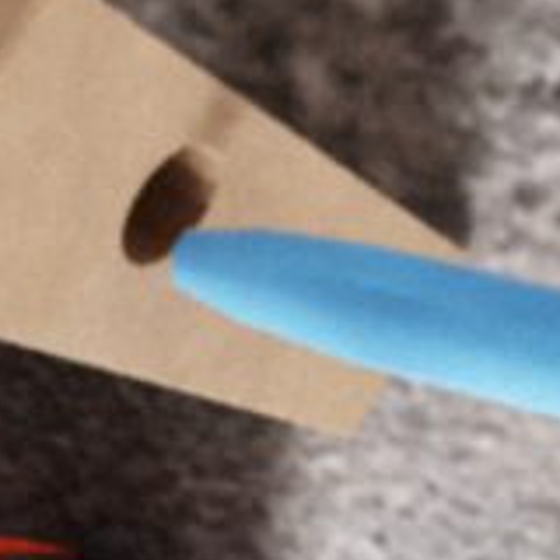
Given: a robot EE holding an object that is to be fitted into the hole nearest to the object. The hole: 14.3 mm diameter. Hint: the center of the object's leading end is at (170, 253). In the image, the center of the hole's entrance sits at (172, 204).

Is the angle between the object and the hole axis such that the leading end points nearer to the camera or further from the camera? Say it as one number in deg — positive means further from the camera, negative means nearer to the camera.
-10

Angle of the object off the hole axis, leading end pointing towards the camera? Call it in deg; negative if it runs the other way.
10

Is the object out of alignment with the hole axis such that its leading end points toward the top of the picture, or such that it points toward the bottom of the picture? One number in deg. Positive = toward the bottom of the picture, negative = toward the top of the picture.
17

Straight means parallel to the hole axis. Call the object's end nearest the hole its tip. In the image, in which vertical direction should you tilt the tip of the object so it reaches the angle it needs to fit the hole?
Up

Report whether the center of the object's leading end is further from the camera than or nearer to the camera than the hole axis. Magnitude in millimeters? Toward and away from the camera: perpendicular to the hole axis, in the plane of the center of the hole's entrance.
1 mm nearer

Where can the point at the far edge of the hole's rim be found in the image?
(200, 222)

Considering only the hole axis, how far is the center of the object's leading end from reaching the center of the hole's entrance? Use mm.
3 mm

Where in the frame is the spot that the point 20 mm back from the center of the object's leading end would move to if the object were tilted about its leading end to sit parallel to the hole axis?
(332, 351)

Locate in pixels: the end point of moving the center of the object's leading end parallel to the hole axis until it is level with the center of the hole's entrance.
(144, 237)
